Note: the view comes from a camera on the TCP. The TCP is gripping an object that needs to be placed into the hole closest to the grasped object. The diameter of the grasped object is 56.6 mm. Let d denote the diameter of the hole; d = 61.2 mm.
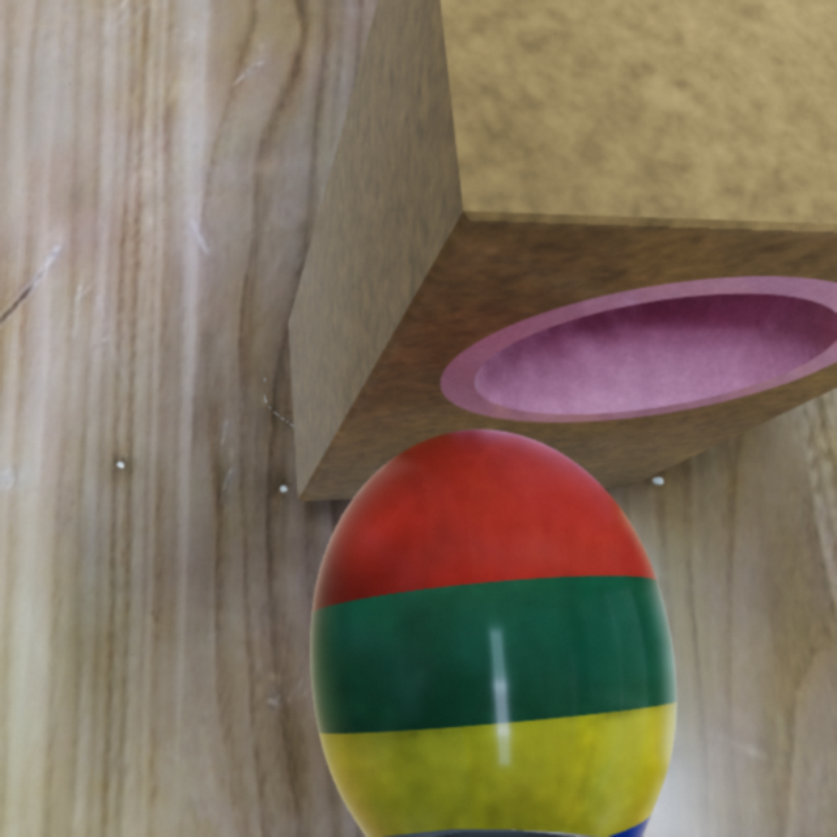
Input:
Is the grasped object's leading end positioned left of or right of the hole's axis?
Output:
left
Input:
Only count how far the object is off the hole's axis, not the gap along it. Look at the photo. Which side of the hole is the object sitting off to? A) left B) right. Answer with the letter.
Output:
A
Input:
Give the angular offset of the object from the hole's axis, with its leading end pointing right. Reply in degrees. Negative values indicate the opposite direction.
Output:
-0.8
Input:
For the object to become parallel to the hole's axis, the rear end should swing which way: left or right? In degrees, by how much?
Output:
left, 0.8 degrees
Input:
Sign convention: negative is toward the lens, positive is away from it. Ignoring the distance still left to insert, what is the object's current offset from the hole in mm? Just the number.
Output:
-6.6
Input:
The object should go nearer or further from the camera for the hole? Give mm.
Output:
Further, 6.6 mm.
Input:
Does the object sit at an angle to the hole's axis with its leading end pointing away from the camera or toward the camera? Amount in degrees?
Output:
toward, 1.4 degrees
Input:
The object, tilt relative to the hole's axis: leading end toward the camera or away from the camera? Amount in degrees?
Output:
toward, 1.4 degrees
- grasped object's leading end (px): (463, 433)
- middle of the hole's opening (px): (651, 364)
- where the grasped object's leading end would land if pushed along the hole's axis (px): (457, 379)
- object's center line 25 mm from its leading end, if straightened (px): (478, 583)
